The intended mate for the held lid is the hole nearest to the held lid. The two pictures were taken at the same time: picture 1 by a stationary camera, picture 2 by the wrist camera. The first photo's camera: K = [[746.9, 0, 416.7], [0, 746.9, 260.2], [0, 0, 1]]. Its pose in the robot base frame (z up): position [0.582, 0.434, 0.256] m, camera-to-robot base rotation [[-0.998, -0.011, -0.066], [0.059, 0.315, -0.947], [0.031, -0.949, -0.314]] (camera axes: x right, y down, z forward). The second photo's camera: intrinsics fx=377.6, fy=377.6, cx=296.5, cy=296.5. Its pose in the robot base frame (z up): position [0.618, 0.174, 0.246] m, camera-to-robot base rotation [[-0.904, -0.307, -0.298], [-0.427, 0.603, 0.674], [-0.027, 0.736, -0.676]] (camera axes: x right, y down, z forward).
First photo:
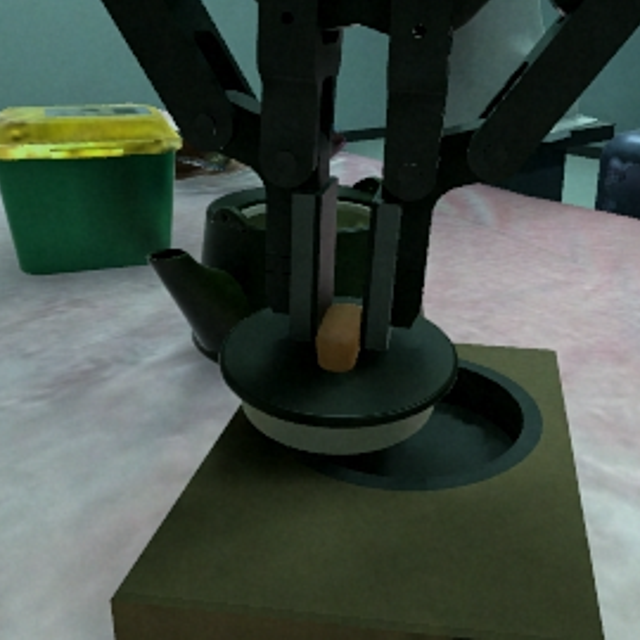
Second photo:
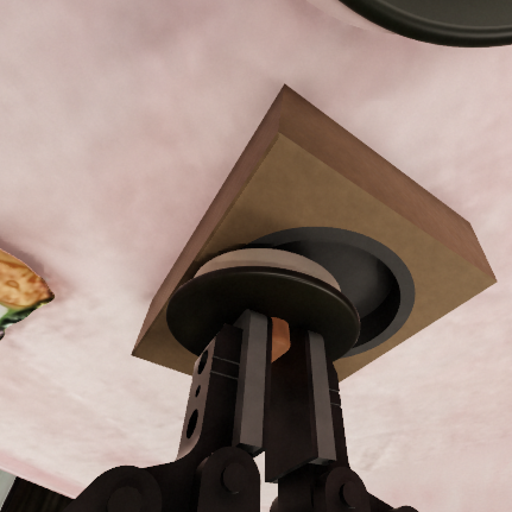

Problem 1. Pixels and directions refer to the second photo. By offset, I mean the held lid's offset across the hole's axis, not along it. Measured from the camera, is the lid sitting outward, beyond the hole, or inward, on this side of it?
Inward

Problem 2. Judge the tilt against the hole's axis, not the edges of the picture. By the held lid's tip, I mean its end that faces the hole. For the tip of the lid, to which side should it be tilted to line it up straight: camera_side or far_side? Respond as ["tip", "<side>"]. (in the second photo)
["tip", "far_side"]

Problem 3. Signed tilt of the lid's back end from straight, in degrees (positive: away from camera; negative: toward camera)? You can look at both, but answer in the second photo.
+6°

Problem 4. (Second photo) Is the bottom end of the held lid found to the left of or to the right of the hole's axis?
left

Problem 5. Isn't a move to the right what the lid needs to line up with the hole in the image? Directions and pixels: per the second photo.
Yes
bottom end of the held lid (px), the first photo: (339, 394)
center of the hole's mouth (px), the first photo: (407, 409)
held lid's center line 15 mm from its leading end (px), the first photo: (341, 344)
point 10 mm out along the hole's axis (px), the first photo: (408, 375)
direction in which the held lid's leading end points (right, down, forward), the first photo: [-0.08, 0.91, 0.40]
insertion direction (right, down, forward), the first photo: [-0.03, 0.95, 0.31]
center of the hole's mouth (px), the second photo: (313, 306)
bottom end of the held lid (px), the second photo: (267, 298)
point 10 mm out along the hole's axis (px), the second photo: (313, 329)
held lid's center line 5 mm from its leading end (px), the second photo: (266, 311)
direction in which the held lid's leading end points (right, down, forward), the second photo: [0.03, -0.80, 0.59]
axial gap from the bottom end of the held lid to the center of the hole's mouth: 4.0 mm
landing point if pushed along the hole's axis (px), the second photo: (268, 289)
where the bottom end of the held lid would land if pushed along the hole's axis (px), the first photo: (339, 408)
